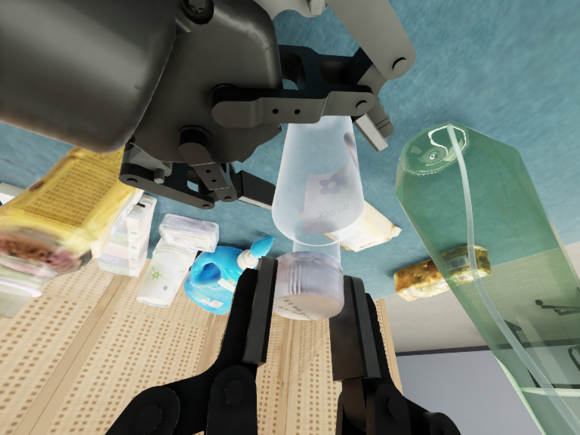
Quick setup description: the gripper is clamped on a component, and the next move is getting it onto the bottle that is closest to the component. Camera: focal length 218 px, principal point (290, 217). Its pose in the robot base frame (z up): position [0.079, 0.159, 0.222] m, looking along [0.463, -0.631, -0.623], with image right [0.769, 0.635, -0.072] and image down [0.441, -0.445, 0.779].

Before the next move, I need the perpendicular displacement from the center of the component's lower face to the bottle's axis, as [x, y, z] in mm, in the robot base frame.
[10.3, -4.0, 0.0]
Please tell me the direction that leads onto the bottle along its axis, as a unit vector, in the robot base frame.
[0.00, 0.00, -1.00]
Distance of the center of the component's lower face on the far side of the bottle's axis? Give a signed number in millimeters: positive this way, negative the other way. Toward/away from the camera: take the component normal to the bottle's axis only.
-10.0
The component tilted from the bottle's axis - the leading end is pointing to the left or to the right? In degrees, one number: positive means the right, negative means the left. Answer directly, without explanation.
-1
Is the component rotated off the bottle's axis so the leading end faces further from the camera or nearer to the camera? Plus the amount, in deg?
3° further
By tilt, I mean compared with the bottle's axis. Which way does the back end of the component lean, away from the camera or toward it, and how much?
Toward the camera, 3 degrees.
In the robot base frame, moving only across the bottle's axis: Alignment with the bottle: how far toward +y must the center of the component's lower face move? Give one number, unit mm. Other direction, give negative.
-4.0
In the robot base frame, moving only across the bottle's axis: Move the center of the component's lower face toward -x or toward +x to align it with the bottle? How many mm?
10.3 mm +x
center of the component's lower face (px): (306, 270)
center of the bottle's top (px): (315, 264)
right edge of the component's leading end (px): (342, 271)
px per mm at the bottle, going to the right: 1.9
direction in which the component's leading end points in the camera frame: [0.06, -0.75, 0.66]
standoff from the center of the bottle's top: 8.0 mm
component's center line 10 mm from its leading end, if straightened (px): (305, 291)
